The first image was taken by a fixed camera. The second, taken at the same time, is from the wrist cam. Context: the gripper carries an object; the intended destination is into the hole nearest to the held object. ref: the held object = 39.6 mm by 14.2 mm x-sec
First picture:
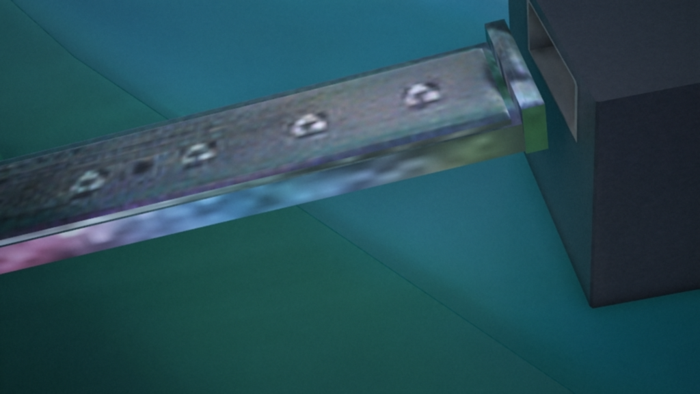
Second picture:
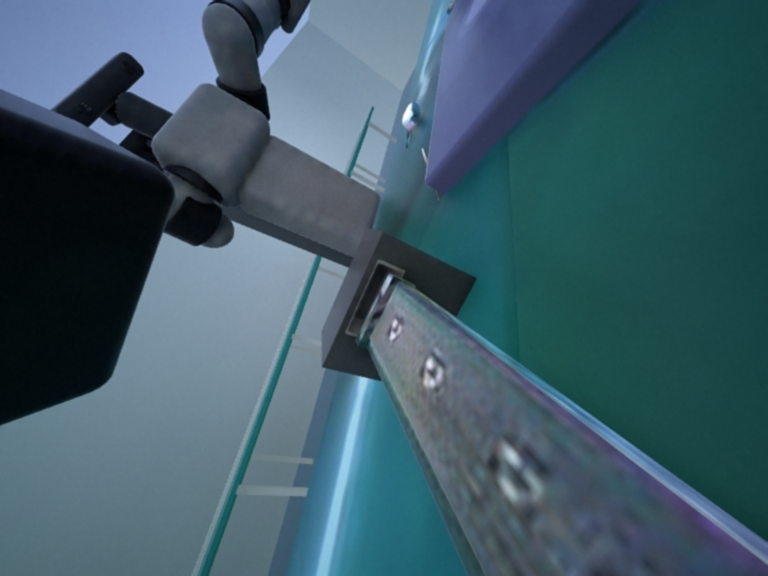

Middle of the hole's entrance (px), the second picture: (374, 302)
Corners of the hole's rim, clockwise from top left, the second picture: (378, 262), (402, 273), (371, 338), (347, 330)
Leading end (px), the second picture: (382, 311)
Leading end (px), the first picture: (525, 79)
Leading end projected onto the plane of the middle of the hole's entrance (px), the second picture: (380, 307)
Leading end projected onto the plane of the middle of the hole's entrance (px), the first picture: (548, 74)
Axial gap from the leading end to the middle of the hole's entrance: 5.9 mm
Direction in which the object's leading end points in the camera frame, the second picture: [-0.30, -0.31, 0.90]

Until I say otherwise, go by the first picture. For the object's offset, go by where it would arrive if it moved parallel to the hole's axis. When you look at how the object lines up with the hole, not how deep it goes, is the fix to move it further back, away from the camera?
No

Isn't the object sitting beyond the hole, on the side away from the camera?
Yes
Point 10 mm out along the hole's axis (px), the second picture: (379, 309)
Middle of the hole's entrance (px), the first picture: (550, 64)
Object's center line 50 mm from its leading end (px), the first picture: (333, 125)

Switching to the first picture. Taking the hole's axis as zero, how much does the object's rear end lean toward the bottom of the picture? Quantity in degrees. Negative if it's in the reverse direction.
3

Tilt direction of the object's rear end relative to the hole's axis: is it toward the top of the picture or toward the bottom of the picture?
Down
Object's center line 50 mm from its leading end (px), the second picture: (428, 373)

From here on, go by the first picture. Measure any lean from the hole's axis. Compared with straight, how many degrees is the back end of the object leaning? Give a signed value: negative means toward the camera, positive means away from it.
+2°
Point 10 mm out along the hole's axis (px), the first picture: (510, 72)

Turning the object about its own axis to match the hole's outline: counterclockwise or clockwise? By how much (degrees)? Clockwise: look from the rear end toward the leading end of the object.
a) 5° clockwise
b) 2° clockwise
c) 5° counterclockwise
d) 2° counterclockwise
d

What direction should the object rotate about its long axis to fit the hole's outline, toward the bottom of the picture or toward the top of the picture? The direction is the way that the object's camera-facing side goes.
Up

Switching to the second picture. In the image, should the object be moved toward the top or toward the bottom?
Top

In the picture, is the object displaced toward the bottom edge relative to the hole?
Yes
